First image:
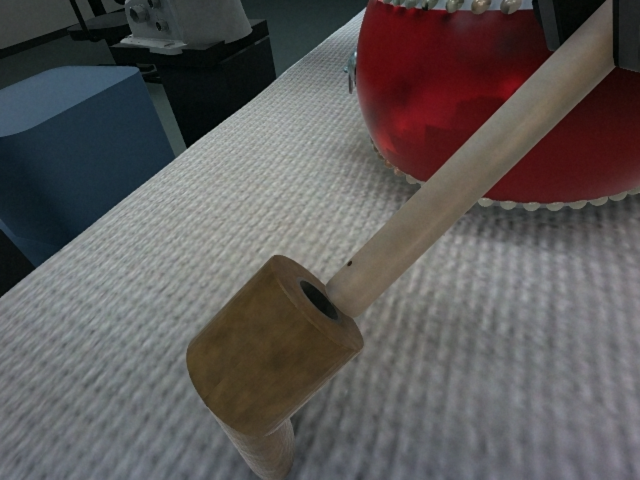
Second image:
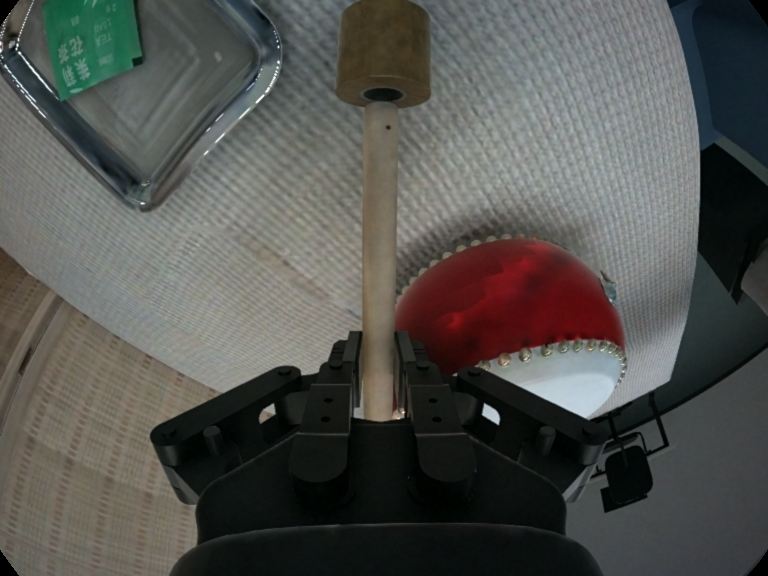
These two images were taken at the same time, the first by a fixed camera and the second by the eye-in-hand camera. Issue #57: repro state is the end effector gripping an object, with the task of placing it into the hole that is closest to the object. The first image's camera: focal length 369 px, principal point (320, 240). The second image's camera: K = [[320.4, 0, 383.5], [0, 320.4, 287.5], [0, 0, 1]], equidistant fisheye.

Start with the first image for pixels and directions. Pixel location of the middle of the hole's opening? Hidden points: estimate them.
(319, 299)
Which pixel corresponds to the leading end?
(338, 303)
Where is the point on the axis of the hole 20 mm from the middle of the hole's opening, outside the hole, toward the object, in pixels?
(362, 256)
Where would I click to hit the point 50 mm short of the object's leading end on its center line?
(447, 196)
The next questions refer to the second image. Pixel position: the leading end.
(381, 105)
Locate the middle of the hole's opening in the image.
(383, 94)
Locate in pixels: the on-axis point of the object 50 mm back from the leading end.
(379, 211)
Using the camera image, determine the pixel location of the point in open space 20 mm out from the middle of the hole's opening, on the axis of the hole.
(382, 137)
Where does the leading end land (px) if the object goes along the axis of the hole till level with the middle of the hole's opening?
(381, 101)
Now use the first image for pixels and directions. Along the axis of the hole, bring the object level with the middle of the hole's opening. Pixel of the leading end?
(333, 308)
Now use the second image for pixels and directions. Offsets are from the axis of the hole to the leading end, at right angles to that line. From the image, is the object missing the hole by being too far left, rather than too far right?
Yes
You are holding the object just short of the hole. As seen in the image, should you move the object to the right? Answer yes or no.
Yes
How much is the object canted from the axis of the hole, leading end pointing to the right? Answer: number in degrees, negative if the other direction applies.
-1
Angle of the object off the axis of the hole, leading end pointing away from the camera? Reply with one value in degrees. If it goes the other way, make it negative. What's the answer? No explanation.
0
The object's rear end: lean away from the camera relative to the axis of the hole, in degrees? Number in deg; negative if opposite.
0
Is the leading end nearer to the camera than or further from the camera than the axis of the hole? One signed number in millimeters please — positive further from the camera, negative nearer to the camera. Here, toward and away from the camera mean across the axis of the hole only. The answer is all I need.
8
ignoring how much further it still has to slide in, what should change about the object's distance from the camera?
make it closer
